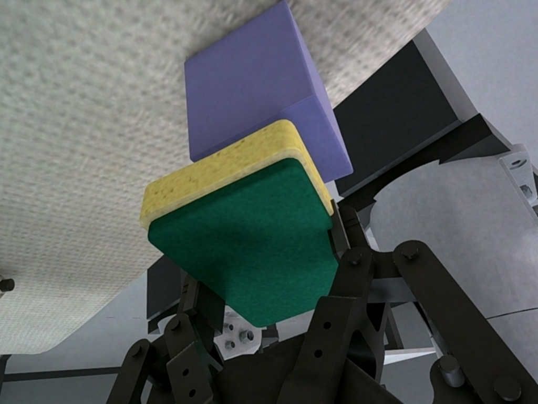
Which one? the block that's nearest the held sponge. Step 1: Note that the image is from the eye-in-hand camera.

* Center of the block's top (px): [277, 166]

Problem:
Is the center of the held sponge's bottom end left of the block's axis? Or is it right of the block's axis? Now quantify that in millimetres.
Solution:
Left, 12.3 mm

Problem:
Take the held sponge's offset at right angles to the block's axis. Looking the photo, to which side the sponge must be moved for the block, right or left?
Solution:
Right
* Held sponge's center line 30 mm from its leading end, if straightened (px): [274, 276]
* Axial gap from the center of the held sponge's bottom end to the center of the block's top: 29.6 mm

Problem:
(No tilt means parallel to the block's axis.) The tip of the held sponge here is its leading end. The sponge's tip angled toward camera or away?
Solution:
away

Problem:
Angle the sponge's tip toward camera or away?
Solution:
toward
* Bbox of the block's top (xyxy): [183, 95, 355, 212]
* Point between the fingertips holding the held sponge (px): [270, 242]

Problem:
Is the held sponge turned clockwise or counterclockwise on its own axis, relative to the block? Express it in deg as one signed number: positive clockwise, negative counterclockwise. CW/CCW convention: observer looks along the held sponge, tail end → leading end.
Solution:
+1.3
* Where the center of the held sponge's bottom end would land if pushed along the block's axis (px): [256, 175]
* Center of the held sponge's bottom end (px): [264, 221]
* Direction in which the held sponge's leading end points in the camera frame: [-0.11, -0.70, 0.71]
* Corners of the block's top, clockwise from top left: [183, 157], [316, 95], [355, 173], [251, 212]

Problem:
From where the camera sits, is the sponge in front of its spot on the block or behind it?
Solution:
behind

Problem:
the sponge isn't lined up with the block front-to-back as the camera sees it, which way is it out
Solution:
back, away from the camera

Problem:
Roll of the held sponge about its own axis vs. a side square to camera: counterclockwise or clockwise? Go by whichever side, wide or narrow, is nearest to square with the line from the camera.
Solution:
Counterclockwise
